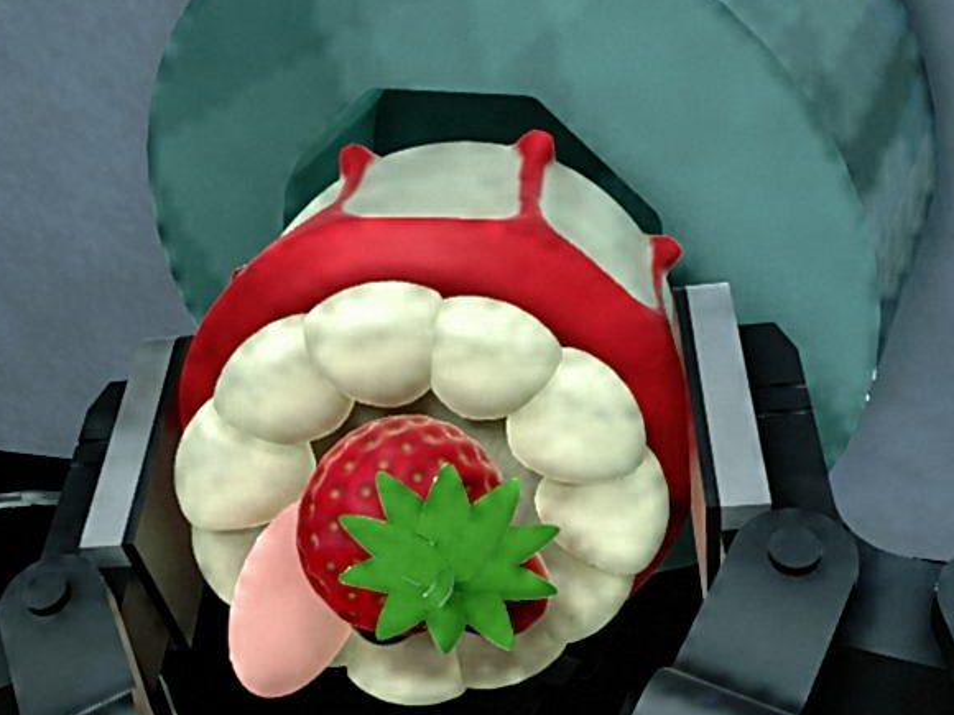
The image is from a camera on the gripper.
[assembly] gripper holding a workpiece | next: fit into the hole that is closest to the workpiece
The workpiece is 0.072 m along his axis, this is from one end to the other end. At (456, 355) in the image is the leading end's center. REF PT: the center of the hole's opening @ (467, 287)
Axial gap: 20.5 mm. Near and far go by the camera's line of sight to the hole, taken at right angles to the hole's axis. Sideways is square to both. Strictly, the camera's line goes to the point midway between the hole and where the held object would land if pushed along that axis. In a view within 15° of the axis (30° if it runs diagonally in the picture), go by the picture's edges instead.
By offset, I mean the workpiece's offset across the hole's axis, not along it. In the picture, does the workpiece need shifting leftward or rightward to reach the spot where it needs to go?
It needs shifting leftward.
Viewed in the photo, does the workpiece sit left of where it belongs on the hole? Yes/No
No
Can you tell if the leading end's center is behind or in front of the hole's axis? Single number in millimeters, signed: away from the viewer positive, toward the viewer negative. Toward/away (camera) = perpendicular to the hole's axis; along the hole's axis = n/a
-6
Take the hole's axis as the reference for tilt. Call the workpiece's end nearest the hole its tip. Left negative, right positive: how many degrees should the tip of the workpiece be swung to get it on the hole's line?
11°
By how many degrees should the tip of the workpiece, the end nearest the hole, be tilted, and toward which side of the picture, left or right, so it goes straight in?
11° to the right
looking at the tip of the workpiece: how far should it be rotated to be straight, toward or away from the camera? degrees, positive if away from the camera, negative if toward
-19°
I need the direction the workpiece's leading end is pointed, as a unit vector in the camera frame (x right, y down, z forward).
[0.14, -0.48, 0.87]
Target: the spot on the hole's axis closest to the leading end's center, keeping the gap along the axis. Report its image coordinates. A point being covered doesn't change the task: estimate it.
(410, 358)
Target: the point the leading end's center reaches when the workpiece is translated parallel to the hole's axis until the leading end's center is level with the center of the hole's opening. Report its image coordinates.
(510, 283)
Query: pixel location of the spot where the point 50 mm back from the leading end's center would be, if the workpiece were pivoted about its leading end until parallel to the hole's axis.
(281, 587)
